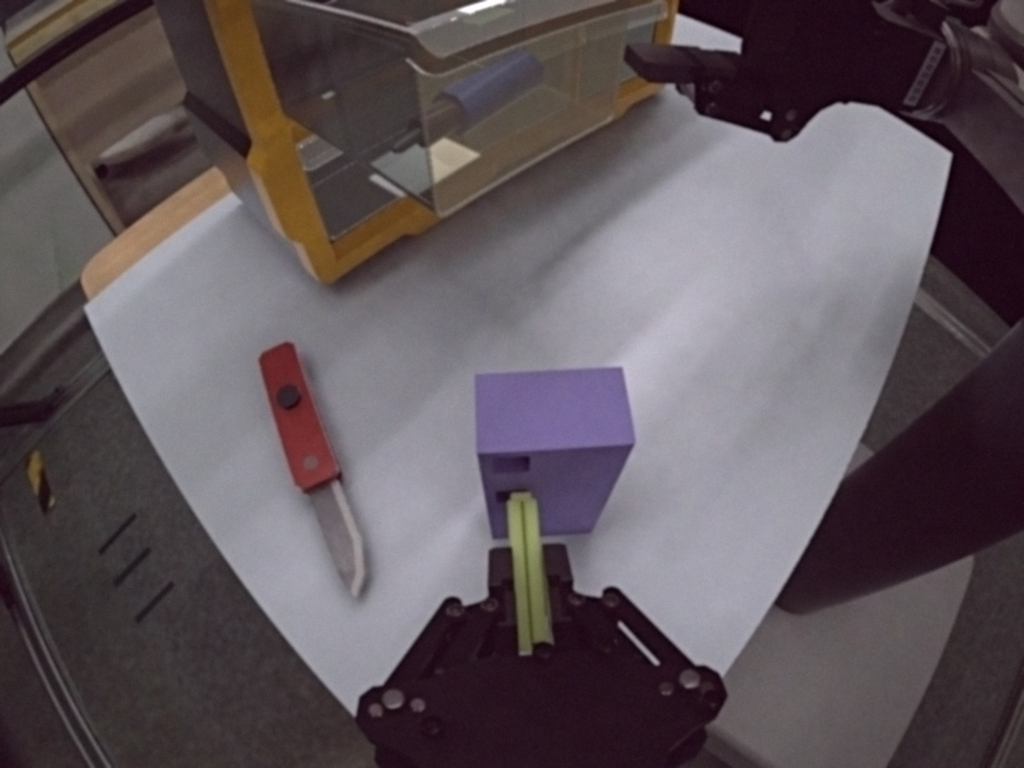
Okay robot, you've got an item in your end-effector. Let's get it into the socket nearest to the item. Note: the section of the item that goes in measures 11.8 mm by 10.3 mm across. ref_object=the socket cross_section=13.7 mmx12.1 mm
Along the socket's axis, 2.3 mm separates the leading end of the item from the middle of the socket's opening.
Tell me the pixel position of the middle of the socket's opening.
(511, 496)

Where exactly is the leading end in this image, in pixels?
(520, 495)

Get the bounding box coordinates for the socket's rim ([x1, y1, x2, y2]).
[494, 489, 528, 502]

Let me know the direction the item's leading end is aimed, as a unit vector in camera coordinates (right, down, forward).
[-0.06, -0.87, 0.50]

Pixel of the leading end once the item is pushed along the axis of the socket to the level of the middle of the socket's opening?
(520, 489)

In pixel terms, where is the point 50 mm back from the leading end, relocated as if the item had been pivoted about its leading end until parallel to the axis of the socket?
(529, 635)

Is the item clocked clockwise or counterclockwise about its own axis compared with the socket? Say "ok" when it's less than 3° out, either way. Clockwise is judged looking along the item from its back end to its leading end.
ok

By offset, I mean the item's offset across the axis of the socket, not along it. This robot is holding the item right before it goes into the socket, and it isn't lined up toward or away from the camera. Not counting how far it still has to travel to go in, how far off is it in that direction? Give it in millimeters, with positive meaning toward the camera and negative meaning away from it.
+6.7 mm

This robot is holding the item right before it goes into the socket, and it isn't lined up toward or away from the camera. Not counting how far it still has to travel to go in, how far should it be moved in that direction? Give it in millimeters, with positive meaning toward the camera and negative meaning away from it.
-6.7 mm

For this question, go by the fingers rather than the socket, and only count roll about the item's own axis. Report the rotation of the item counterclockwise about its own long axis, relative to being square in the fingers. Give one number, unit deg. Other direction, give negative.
0
